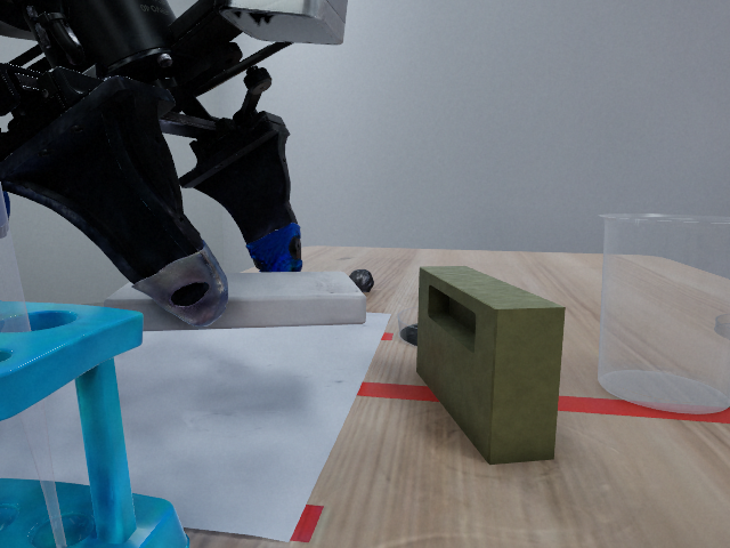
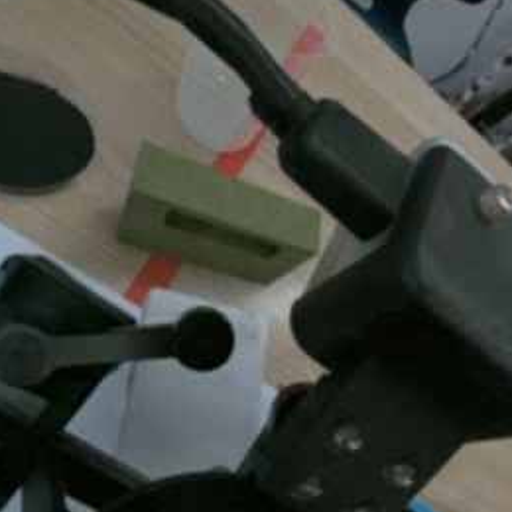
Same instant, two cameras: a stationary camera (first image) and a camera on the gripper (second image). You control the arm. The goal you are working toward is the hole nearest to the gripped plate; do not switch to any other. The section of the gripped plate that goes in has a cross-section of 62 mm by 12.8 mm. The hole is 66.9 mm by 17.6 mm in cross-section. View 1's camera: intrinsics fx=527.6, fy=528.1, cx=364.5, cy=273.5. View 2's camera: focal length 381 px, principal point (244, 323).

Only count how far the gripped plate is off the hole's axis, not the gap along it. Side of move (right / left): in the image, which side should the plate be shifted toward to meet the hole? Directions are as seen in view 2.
Right

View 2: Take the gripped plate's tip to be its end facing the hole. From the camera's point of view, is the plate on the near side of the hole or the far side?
The near side.

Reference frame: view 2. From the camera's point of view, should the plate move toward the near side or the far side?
Toward the far side.
